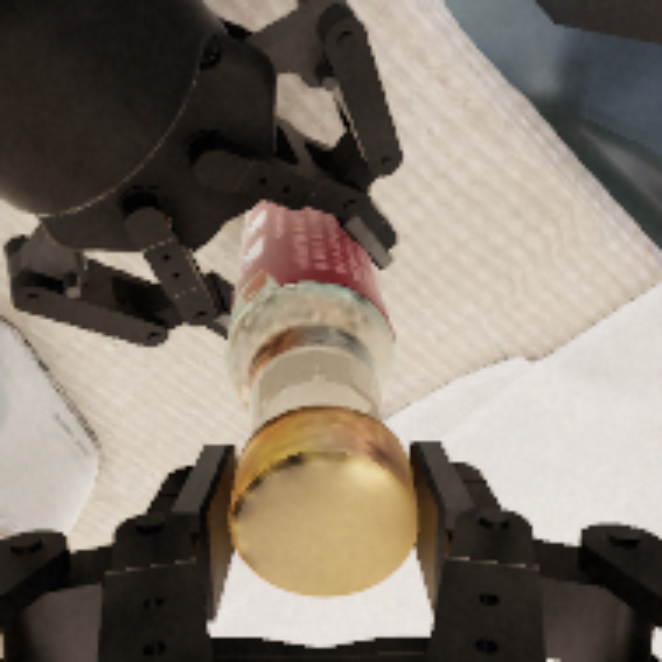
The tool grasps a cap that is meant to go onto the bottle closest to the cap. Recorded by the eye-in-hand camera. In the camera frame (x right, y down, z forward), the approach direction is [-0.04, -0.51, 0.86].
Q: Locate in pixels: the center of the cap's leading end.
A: (323, 478)
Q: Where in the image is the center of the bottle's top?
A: (317, 431)
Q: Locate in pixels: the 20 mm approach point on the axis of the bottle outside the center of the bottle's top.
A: (321, 480)
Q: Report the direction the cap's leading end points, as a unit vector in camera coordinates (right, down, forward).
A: [0.02, -0.49, 0.87]
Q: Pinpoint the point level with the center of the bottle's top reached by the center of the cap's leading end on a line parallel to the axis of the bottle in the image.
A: (318, 421)
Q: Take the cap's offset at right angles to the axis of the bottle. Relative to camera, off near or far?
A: Near
